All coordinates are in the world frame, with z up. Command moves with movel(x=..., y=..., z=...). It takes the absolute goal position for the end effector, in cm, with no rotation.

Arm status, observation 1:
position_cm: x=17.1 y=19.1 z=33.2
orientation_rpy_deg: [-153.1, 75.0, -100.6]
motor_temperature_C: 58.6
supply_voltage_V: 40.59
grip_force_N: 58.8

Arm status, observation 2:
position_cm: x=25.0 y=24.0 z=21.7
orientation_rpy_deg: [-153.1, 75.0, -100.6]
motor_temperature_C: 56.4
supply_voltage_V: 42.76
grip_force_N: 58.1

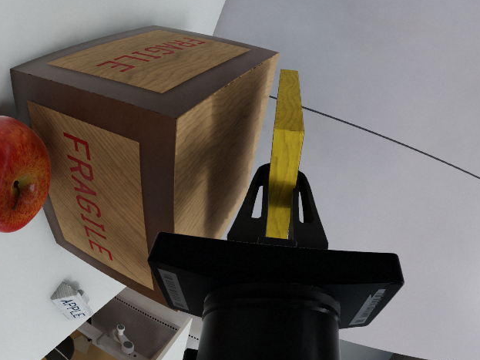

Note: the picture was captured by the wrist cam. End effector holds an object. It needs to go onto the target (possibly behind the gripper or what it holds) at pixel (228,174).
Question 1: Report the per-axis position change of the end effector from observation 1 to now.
x=7.9 y=4.9 z=-11.5
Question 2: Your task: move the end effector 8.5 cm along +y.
movel(x=25.0, y=32.5, z=21.7)
